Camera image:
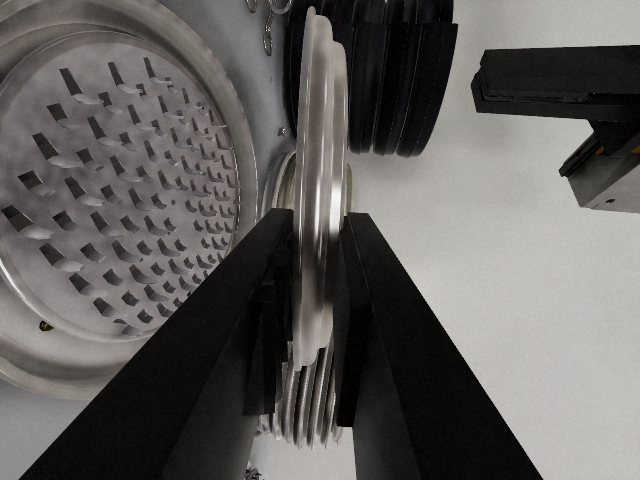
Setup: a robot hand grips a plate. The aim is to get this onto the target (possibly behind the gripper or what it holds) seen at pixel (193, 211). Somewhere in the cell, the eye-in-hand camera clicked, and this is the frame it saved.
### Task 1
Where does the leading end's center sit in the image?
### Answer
(304, 206)
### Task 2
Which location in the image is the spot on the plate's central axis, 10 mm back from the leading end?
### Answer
(324, 207)
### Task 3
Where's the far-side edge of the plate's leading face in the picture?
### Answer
(307, 210)
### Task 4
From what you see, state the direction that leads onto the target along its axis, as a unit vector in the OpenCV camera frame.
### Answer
[-0.98, -0.12, 0.14]
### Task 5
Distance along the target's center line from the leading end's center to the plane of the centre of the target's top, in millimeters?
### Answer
44.8 mm
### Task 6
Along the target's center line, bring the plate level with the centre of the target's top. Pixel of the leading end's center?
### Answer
(224, 197)
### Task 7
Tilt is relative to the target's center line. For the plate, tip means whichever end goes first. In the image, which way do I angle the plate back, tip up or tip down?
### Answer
Tip up
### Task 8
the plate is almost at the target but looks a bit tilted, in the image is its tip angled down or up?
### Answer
its tip is angled down.
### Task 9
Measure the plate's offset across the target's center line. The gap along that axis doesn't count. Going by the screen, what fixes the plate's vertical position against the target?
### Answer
Bring it lower
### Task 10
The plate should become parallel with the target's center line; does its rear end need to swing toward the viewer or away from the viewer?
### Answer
Toward
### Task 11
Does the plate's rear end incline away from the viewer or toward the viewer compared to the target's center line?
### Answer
Away
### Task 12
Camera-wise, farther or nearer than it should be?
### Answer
Farther
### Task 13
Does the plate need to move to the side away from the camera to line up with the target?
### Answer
No
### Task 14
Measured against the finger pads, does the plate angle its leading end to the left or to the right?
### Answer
Left
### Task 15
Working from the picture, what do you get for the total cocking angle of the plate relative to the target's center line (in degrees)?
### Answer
11.0°
